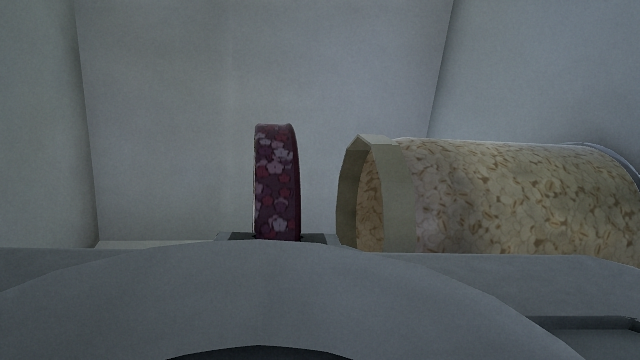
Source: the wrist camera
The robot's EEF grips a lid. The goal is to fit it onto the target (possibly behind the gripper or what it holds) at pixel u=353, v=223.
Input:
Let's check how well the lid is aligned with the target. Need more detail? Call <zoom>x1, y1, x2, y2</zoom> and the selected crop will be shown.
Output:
<zoom>200, 10, 550, 360</zoom>
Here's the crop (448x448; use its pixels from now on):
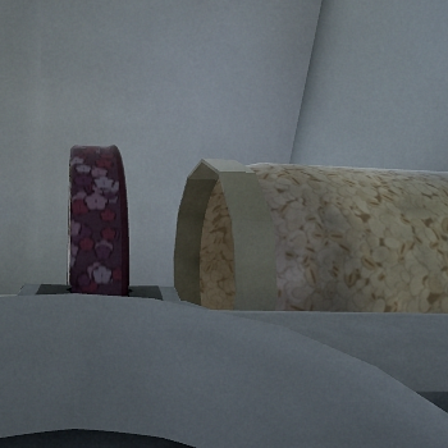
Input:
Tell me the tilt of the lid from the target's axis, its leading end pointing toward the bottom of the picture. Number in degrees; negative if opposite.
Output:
-1
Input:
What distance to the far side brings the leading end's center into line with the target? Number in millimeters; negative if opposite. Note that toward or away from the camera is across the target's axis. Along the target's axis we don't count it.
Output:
-0.3
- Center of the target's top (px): [197, 272]
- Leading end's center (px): [113, 273]
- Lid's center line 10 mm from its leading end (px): [88, 273]
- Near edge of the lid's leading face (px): [130, 273]
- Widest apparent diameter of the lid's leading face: 264 px
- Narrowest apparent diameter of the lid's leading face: 27 px
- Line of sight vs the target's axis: 74 degrees
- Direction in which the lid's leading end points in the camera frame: [0.98, 0.02, 0.18]
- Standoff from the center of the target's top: 35.1 mm
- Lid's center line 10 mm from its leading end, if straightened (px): [88, 272]
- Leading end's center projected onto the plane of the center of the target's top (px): [196, 274]
